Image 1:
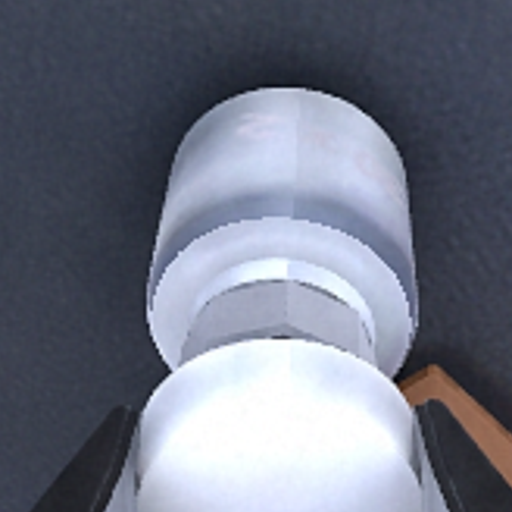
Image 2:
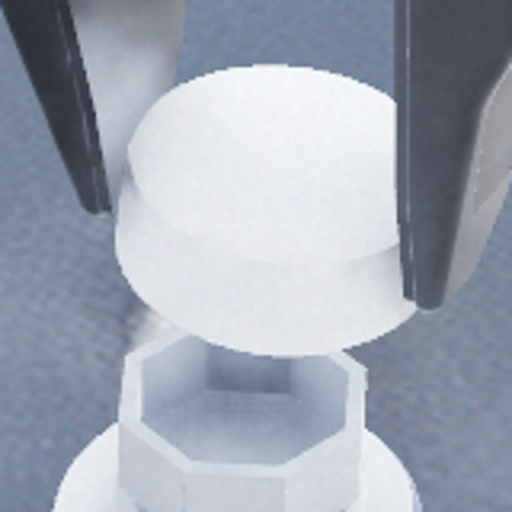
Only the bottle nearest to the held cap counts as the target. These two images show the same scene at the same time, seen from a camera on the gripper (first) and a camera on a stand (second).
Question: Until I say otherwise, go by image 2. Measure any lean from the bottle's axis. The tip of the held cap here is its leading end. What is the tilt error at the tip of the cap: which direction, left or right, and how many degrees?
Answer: Left, 4°
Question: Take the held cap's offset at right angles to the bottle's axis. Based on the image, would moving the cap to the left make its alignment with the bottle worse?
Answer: No
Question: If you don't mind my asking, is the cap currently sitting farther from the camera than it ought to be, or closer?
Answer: farther
